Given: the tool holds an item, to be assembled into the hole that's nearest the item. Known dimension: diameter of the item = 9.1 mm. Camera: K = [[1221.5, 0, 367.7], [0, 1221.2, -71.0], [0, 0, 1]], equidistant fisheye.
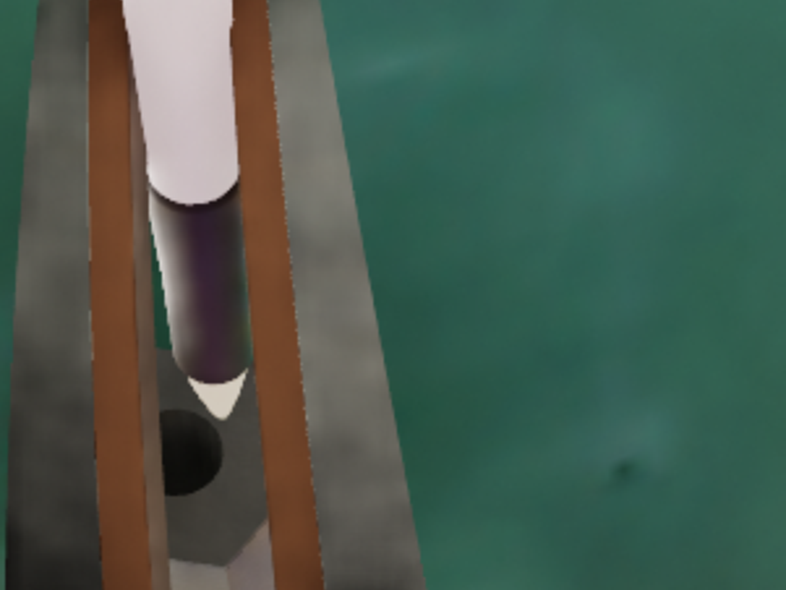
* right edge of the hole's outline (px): [223, 446]
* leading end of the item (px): [222, 418]
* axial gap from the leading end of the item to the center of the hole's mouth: 1.9 mm
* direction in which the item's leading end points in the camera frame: [-0.05, 0.71, 0.70]
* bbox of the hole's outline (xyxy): [127, 409, 223, 495]
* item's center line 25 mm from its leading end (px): [211, 332]
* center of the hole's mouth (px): [175, 451]
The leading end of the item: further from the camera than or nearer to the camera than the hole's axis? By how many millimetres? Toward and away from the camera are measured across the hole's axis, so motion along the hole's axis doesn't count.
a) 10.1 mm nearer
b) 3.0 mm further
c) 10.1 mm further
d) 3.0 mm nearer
b
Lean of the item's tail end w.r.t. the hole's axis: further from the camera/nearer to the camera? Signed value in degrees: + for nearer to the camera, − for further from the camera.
0
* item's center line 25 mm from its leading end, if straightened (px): [214, 331]
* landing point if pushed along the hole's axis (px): [223, 424]
